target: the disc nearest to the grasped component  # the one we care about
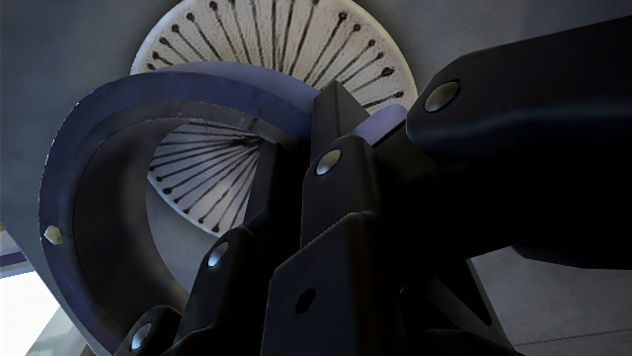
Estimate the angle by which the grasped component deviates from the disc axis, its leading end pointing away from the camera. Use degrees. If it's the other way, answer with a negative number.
7
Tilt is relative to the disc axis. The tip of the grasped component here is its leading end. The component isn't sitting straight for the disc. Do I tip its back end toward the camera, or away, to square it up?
Away
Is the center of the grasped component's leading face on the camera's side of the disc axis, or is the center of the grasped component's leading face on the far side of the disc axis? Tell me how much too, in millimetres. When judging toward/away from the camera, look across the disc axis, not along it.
far side, 13.9 mm
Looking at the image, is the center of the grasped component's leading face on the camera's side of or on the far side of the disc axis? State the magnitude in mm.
far side, 13.9 mm
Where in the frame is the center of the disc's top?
(272, 136)
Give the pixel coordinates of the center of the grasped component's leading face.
(232, 218)
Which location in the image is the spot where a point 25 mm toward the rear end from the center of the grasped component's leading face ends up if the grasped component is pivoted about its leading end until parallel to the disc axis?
(214, 274)
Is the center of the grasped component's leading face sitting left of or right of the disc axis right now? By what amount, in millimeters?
left, 4.7 mm
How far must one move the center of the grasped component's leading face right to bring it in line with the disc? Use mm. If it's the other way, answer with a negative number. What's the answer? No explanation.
4.7
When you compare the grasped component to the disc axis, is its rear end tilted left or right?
left
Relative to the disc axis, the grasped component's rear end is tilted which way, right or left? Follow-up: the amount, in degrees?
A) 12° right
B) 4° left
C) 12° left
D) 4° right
C
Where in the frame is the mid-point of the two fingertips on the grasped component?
(326, 141)
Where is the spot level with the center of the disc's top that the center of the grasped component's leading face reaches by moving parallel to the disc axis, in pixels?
(250, 165)
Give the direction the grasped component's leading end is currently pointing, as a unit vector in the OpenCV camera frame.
[0.19, -0.33, 0.93]
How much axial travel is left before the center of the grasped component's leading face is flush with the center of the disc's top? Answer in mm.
34.0 mm
